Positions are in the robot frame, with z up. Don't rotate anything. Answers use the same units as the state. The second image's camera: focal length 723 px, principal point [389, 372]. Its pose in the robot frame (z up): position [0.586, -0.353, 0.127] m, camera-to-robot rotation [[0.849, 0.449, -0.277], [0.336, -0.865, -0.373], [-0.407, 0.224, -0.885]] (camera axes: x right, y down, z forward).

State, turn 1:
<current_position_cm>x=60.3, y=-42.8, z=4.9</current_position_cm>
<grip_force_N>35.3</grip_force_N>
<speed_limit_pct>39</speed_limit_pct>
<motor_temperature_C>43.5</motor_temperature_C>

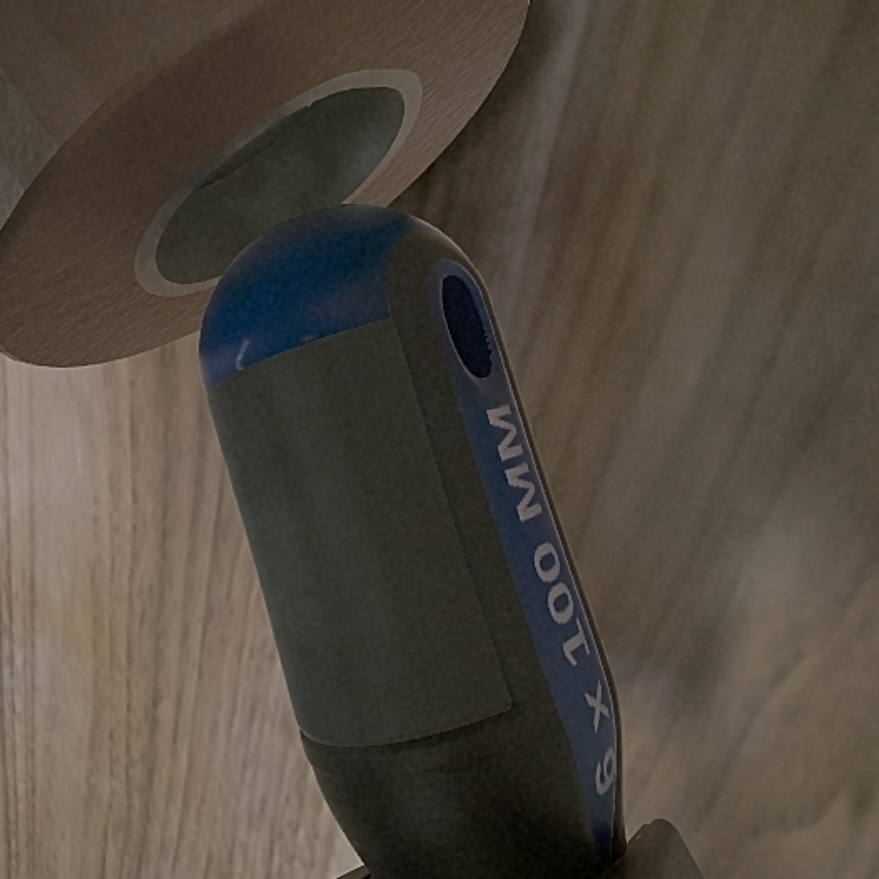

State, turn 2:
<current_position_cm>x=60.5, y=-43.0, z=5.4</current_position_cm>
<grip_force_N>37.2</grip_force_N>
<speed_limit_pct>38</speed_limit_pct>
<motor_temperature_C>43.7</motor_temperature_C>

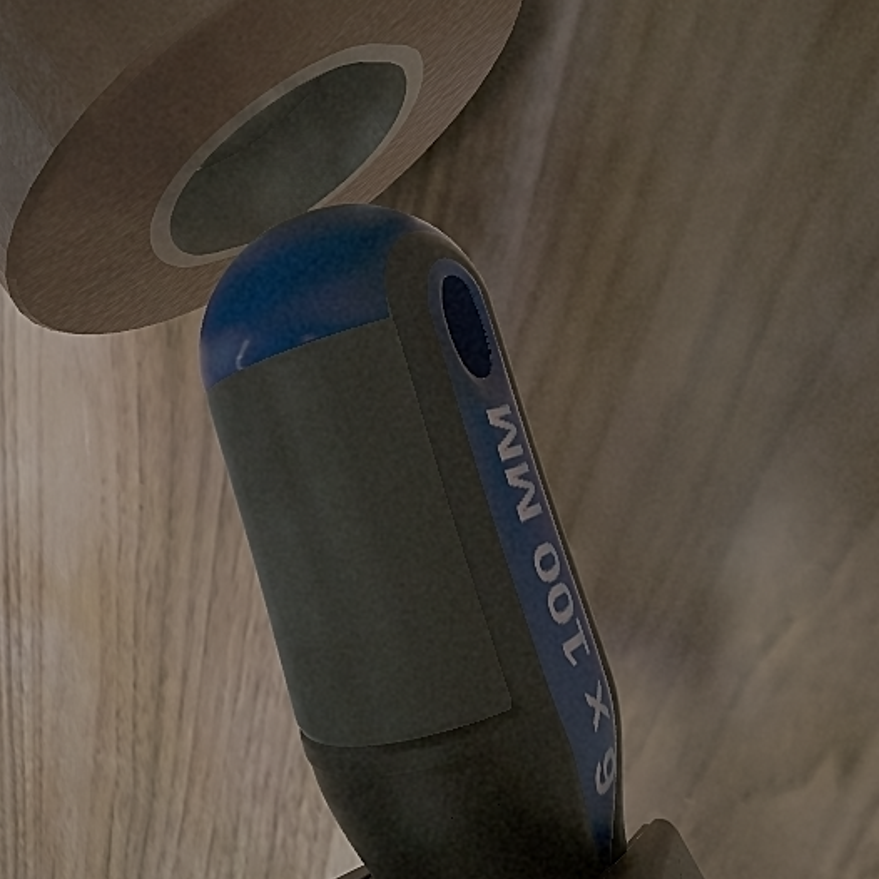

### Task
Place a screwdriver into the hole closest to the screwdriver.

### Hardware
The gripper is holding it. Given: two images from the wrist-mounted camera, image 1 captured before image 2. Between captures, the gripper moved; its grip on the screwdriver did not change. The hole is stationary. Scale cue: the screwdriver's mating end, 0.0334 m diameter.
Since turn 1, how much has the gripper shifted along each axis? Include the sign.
x=0.2, y=-0.2, z=0.5
